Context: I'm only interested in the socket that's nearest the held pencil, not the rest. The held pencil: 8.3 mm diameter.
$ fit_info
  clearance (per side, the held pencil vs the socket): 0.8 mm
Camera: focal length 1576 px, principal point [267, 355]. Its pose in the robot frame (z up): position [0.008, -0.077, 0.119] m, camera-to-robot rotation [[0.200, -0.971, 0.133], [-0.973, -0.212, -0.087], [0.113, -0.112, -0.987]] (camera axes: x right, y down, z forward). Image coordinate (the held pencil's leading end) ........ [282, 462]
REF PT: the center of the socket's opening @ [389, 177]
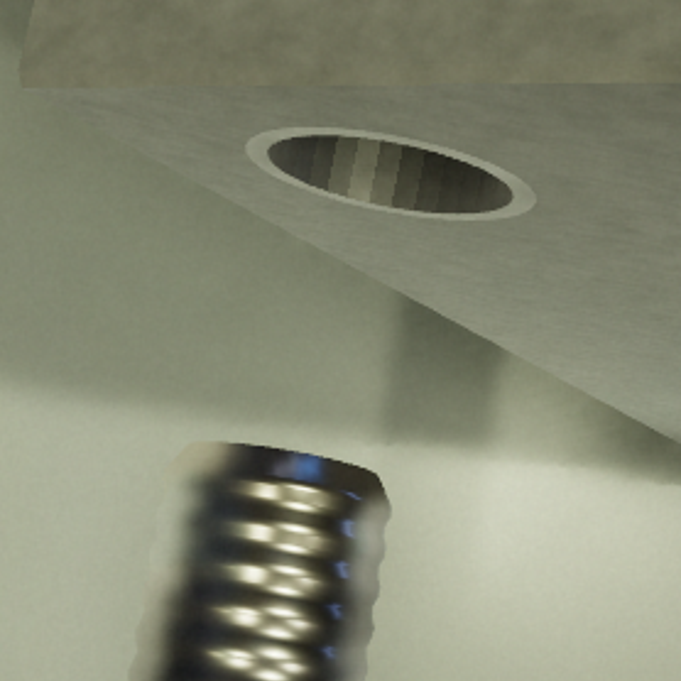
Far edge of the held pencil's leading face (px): [281, 475]
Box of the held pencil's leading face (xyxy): [169, 437, 396, 485]
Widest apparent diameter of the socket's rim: 249 px
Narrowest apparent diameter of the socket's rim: 64 px
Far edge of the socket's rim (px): [381, 205]
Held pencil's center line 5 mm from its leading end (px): [259, 600]
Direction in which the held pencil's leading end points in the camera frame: [0.17, -0.97, 0.19]

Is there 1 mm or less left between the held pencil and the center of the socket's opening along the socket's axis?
No
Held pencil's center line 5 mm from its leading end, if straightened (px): [254, 599]
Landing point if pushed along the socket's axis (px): [347, 140]

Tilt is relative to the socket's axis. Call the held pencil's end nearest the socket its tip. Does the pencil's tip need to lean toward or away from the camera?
It needs to lean toward the camera.

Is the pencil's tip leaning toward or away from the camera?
It's leaning away from the camera.

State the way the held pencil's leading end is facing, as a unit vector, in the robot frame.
[1.00, 0.03, -0.06]

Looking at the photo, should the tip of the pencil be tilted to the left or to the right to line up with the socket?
To the right.

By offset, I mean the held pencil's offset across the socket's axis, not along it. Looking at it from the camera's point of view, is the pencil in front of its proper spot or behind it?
front

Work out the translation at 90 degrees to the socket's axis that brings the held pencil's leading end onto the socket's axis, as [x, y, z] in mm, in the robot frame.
[0.0, -2.3, -3.7]

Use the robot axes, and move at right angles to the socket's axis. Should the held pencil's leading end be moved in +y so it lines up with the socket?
No
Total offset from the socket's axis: 4.4 mm
